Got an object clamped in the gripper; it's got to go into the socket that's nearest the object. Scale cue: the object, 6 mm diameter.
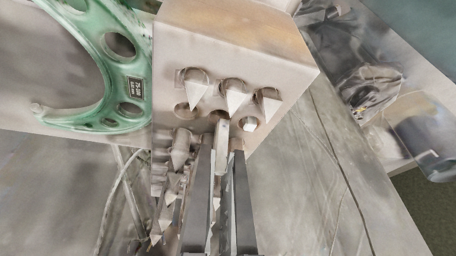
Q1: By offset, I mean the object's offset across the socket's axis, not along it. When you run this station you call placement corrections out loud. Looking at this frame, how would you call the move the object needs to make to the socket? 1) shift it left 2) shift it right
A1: 1
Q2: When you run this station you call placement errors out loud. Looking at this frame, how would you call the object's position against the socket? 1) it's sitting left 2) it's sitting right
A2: 2
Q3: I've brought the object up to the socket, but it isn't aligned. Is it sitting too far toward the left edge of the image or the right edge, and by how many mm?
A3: The right edge, 2 mm
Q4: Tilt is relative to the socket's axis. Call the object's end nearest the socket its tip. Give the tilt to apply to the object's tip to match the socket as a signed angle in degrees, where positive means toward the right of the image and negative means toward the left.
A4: -3.9°
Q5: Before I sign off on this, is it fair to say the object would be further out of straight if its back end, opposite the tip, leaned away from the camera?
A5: Yes
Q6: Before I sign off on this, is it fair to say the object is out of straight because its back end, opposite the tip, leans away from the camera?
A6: Yes
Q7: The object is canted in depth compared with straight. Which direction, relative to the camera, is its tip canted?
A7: Toward the camera
